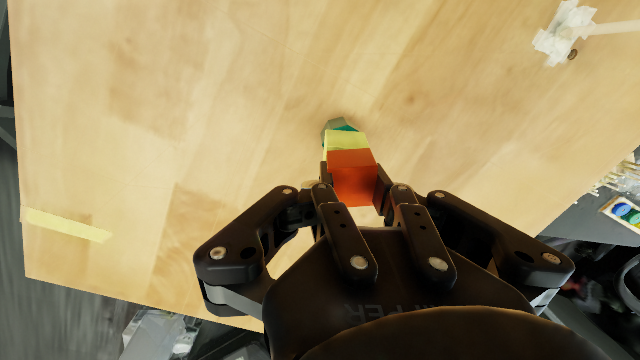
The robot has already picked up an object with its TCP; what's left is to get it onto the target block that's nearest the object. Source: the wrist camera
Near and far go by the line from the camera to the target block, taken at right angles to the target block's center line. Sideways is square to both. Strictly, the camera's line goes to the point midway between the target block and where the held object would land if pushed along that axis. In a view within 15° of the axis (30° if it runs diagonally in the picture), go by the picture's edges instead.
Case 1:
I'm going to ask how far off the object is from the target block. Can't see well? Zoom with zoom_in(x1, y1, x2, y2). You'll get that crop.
zoom_in(310, 110, 410, 210)
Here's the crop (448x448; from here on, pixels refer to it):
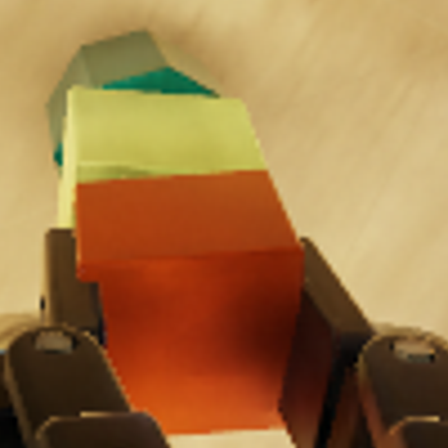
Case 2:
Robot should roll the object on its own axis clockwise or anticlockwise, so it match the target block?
clockwise
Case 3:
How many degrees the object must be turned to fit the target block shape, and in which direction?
9° clockwise
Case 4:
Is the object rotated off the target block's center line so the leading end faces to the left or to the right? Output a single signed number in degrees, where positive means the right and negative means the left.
3
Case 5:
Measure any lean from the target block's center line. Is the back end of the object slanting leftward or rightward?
It slants leftward.
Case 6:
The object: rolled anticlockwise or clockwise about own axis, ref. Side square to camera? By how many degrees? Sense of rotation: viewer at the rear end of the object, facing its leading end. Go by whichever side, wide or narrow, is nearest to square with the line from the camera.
Clockwise, 14°
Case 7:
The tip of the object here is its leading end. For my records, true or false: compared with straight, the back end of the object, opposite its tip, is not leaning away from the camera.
False
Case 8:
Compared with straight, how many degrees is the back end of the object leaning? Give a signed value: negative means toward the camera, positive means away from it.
+5°
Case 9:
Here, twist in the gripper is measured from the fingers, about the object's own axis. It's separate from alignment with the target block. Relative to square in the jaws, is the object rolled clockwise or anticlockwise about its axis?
Anticlockwise
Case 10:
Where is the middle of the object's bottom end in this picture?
(171, 257)
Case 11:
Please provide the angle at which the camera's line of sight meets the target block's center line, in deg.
24°
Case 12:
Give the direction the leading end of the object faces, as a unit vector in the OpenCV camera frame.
[-0.03, -0.54, 0.84]
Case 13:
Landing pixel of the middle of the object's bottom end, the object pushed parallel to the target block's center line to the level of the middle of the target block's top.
(166, 244)
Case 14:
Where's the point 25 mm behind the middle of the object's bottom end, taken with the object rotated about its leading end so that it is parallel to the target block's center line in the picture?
(197, 324)
